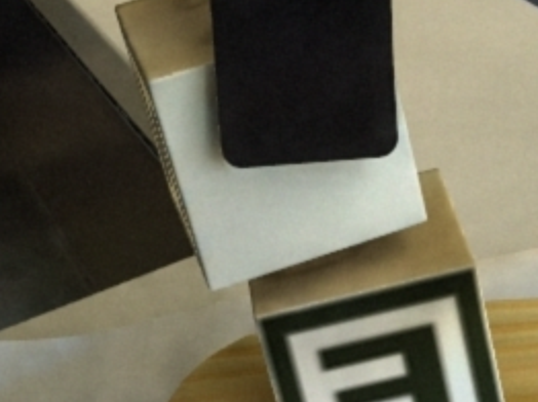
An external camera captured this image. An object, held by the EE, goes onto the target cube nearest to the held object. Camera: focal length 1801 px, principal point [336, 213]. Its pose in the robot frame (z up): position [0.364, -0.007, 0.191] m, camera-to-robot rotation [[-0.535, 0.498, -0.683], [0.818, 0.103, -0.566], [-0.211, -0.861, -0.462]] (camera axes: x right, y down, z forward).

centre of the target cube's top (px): [350, 237]
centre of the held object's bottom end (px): [295, 210]
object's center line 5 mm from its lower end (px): [286, 178]
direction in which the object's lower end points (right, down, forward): [0.22, 0.86, 0.46]
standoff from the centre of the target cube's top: 4 mm
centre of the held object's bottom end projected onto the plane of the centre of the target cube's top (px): [301, 235]
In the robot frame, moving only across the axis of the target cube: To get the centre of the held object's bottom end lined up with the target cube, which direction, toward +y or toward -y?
+y
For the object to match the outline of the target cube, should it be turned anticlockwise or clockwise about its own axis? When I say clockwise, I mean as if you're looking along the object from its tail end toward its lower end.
clockwise
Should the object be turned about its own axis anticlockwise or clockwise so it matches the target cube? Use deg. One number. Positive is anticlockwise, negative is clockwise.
-8
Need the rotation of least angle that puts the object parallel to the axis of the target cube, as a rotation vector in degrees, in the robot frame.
[0, 0, 0]
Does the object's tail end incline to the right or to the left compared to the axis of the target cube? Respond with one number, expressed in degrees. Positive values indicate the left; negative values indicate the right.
0
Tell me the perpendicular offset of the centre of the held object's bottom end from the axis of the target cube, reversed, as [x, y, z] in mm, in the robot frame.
[-1.2, 7.3, 0.0]
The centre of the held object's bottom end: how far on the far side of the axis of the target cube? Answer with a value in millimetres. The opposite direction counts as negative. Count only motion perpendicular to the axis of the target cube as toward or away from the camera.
+4
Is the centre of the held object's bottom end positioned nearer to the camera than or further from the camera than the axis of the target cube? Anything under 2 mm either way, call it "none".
further
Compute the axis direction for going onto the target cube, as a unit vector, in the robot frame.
[0.00, 0.00, -1.00]
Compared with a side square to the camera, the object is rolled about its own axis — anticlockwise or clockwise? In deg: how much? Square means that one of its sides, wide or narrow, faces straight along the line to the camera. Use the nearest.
6° anticlockwise
